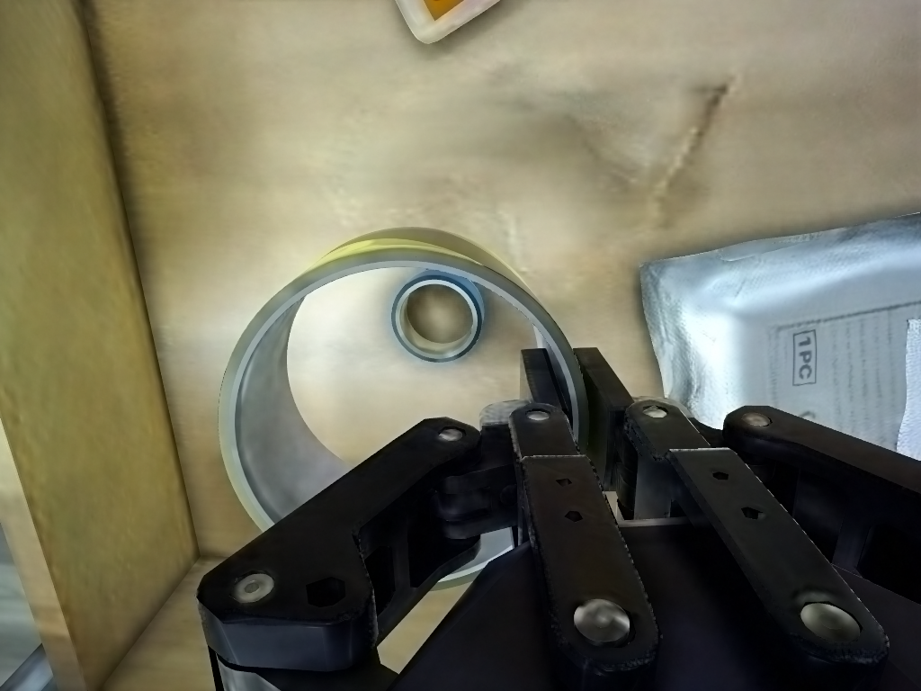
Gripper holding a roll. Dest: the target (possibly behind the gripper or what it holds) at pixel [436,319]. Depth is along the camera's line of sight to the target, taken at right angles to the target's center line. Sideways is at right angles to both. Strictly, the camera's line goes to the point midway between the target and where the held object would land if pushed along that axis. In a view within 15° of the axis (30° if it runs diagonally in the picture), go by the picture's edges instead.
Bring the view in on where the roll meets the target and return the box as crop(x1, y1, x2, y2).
crop(230, 100, 640, 510)
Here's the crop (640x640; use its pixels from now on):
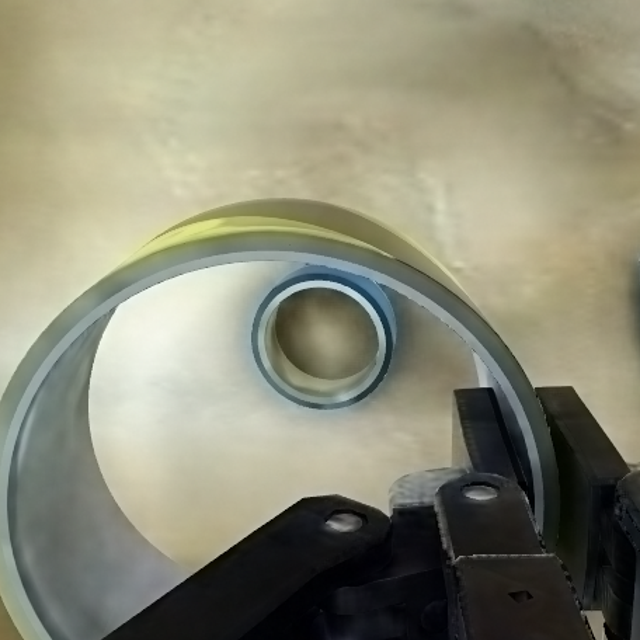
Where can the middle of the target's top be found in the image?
(321, 343)
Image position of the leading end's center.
(286, 417)
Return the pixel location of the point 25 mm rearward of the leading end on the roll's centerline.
(281, 459)
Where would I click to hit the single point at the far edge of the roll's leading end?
(199, 595)
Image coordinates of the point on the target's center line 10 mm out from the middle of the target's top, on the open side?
(314, 356)
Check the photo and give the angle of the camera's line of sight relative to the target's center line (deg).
20°
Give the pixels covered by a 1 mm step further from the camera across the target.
3.9
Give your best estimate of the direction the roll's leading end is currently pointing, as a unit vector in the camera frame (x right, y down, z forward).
[-0.04, -0.26, 0.96]
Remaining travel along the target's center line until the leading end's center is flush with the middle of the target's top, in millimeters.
43.0 mm
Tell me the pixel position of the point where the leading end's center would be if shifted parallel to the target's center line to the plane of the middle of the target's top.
(320, 349)
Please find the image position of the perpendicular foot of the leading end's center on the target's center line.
(287, 409)
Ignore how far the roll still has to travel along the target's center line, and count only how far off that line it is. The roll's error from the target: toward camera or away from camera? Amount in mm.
Away from camera, 1.7 mm.
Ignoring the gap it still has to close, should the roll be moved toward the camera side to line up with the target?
Yes
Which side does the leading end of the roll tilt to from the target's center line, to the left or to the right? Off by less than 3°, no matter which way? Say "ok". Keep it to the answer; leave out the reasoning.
left
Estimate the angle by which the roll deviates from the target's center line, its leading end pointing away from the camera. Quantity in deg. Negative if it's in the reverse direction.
+8
